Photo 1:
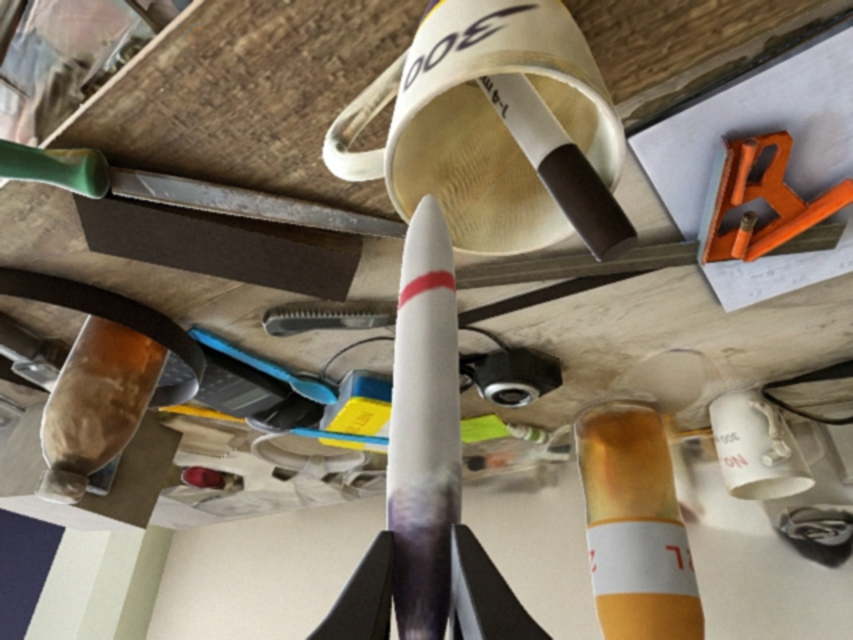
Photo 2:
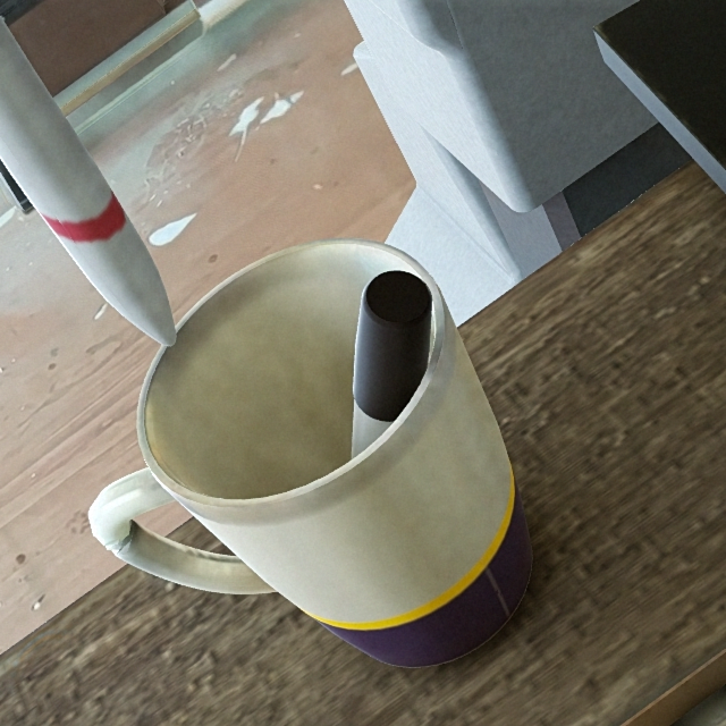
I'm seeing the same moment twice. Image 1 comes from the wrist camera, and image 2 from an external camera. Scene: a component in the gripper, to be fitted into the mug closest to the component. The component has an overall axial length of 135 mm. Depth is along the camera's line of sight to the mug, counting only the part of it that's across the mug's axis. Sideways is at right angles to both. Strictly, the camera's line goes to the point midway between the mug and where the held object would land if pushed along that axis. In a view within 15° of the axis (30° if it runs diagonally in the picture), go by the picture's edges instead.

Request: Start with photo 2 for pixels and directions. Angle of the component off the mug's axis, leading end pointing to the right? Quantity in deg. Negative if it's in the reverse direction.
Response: -3

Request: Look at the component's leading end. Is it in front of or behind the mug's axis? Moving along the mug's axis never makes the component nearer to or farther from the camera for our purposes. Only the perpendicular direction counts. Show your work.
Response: Photo 2: leading end at [172, 344], mug at [285, 365]
Photo 1: leading end at [429, 195], mug at [500, 176]
Let g be the gap along the axis, d the offset away from photo 2's camera, and s the offset to the right in photo 2
s ≈ -19.8 mm
In photo 2 it looks 20.3 mm out along the axis: 0.74 g + 0.68 d + 0.03 s = 20.3
In photo 1 it looks 3.0 mm out along the axis: 0.66 g - 0.69 d - 0.3 s = 3.0
Solving: g = 12.9 mm, d = 16.6 mm
=> behind

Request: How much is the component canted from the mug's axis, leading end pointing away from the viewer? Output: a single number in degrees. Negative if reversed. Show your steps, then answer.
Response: Leading end at [172, 344]
50 mm back along its center line: [72, 196]
If it were straight, that would be at [68, 208]
The difference has a component of 8.4 px away from the viewer
At about 2.41 px/mm, that's 8.4 / 2.41 = 3.5 mm
Its rear end leans asin(3.5 / 50) = 4° that way, so its leading end points toward the viewer
=> -4

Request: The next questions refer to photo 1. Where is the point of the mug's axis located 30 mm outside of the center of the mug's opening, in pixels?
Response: [506, 238]

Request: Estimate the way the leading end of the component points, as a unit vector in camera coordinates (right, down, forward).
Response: [0.01, -0.78, 0.62]

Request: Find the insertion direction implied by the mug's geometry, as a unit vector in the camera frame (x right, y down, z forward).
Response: [0.01, -0.83, 0.55]

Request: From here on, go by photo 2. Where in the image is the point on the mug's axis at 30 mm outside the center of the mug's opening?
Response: [232, 288]

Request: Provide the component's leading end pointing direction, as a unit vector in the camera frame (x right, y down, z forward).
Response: [0.37, 0.67, 0.64]

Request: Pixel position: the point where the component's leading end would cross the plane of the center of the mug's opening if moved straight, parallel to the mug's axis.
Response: [196, 375]

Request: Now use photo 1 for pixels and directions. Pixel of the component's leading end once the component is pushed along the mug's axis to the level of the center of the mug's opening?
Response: [429, 170]

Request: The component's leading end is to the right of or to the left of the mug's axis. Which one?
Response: left

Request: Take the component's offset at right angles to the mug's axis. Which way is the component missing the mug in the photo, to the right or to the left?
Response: It's missing it to the left.
